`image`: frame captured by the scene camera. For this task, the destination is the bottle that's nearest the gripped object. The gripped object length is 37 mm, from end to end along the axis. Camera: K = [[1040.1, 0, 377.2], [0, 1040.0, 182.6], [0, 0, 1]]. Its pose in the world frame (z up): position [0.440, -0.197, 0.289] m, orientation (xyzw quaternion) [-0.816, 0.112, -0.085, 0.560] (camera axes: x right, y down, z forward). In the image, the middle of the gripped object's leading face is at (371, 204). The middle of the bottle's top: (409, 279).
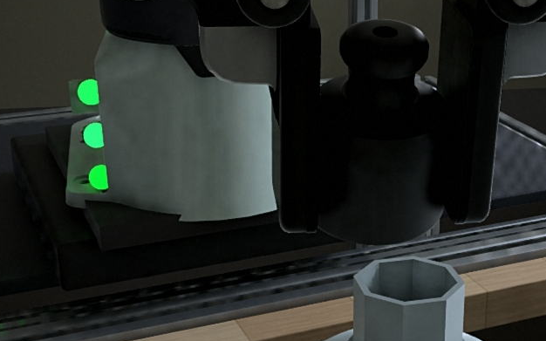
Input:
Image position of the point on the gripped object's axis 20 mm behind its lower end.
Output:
(378, 115)

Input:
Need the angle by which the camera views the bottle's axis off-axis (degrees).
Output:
64°

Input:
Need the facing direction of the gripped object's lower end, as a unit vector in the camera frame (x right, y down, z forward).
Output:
[-0.07, 0.82, 0.57]

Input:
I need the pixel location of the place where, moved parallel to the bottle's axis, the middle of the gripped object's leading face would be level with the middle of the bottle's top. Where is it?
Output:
(370, 288)

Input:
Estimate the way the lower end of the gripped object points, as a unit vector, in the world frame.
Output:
[0.01, 0.24, -0.97]

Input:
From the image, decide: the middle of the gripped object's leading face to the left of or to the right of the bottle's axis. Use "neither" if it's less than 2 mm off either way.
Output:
Left

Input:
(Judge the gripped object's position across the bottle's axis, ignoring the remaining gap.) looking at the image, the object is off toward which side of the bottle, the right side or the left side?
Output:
the left side

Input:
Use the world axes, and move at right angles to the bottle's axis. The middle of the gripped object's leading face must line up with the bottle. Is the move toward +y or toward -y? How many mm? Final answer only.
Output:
+y, 1.8 mm

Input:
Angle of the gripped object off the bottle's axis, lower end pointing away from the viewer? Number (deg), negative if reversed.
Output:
13

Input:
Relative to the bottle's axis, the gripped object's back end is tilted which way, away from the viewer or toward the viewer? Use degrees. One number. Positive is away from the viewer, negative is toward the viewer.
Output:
-13

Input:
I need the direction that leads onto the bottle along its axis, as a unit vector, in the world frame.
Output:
[0.00, 0.00, -1.00]

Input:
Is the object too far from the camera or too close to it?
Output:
Too close to the camera, by 4.3 mm.

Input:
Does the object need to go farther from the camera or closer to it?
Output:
Farther from the camera, by 4.3 mm.

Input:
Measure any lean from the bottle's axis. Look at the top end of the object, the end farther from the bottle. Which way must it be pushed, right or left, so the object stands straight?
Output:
Left

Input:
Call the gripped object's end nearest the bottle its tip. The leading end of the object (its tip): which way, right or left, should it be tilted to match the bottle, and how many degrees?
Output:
Right, 3°
